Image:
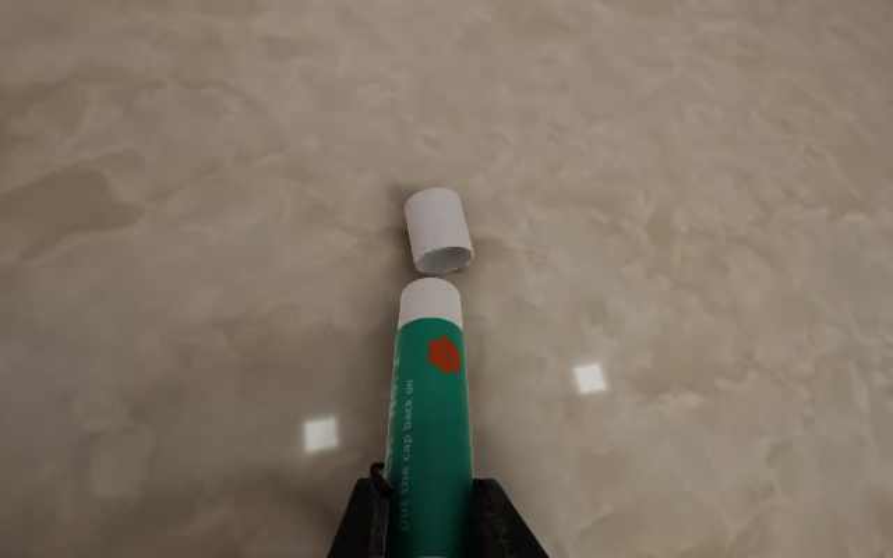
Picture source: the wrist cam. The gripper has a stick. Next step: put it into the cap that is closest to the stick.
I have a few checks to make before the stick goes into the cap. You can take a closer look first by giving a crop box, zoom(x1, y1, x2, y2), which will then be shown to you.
zoom(290, 200, 600, 510)
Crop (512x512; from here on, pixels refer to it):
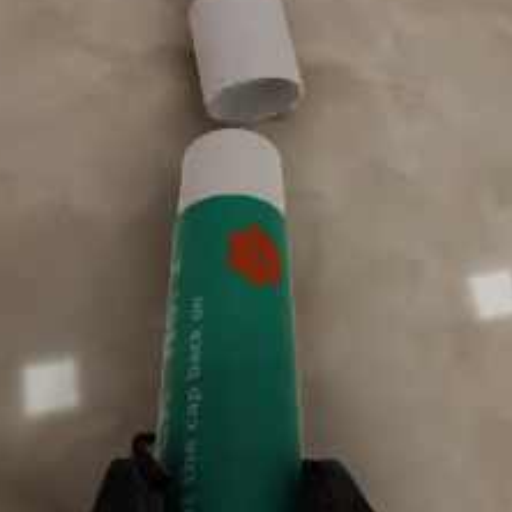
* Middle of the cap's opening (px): (254, 100)
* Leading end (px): (232, 162)
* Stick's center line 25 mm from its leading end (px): (231, 276)
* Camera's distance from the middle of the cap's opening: 13.4 cm
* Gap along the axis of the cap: 13 mm
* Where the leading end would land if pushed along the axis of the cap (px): (219, 100)
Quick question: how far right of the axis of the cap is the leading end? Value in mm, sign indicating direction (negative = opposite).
-7
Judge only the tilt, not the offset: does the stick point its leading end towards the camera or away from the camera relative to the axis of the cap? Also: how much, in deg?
25° away
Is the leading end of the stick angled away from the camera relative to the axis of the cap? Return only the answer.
Yes
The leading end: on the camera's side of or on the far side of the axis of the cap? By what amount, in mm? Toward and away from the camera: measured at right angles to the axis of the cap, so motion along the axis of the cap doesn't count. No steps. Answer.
3 mm to the camera's side
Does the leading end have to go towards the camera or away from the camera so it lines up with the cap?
Away
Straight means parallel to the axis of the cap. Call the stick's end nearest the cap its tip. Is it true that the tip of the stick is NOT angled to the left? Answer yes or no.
yes
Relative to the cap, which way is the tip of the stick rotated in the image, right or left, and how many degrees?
Right, 8 degrees
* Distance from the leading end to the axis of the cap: 7 mm
